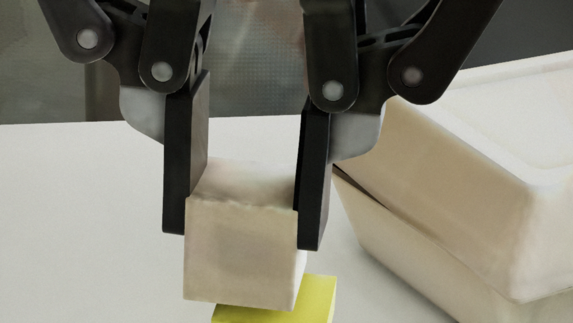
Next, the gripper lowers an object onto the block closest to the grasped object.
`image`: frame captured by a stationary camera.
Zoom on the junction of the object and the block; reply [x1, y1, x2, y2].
[60, 23, 360, 323]
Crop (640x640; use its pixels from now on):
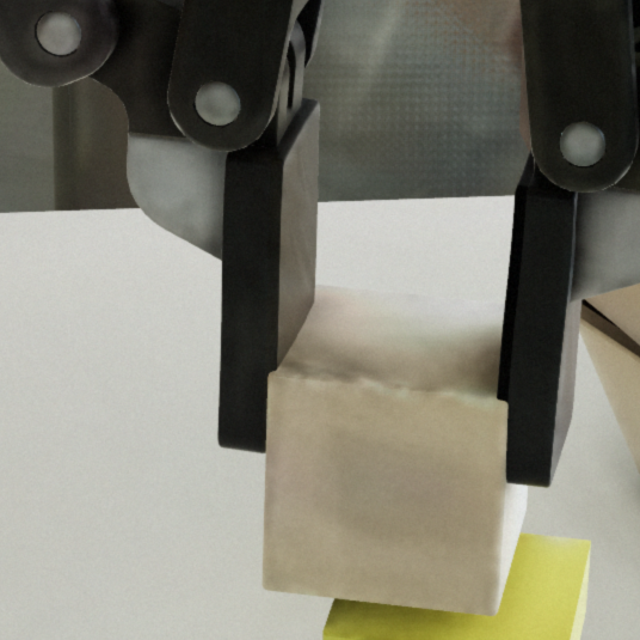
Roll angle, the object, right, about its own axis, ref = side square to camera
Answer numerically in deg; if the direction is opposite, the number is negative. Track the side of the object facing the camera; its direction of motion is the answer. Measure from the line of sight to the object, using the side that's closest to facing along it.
-8
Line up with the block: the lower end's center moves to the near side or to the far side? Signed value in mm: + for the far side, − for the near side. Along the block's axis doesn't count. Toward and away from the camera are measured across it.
-0.5
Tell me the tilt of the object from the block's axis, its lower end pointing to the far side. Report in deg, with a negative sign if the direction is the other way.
-3
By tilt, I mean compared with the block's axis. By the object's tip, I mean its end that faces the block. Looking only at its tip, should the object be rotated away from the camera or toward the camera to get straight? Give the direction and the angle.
Away from the camera, 3°
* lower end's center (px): (397,551)
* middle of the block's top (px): (460,584)
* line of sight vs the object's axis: 62 deg
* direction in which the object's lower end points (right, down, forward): [-0.05, 0.92, 0.39]
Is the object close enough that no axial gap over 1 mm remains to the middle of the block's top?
no
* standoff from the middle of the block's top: 4.1 mm
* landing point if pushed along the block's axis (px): (396,579)
